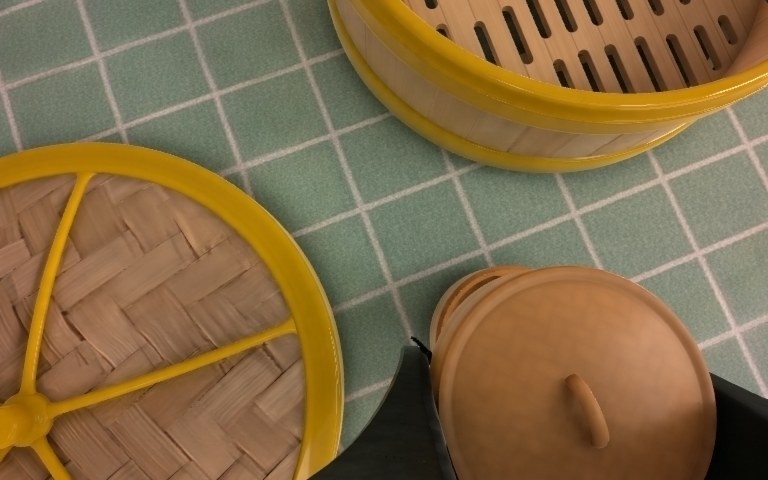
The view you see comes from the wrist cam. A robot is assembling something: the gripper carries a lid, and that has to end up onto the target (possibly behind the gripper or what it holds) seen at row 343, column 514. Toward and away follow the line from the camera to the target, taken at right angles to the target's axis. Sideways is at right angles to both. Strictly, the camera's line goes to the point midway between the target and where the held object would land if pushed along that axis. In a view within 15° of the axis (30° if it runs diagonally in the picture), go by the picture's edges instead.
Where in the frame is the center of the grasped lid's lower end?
(546,387)
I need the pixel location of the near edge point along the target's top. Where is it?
(445,312)
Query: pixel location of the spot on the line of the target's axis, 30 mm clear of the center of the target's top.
(544,353)
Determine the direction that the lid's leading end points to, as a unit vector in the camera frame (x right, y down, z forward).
[0.00, 0.12, 0.99]
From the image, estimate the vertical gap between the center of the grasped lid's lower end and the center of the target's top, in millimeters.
56
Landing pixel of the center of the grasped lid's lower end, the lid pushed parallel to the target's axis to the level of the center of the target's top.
(488,356)
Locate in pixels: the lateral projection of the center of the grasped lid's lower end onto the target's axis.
(584,368)
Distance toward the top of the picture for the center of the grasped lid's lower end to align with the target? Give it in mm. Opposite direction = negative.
9
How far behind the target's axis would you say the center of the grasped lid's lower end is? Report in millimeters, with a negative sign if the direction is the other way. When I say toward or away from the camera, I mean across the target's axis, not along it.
-7
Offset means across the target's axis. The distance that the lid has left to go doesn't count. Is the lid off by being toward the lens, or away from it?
Toward the lens, 7 mm.
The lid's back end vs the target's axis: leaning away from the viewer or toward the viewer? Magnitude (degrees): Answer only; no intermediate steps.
1° toward
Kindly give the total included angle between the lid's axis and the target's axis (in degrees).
1
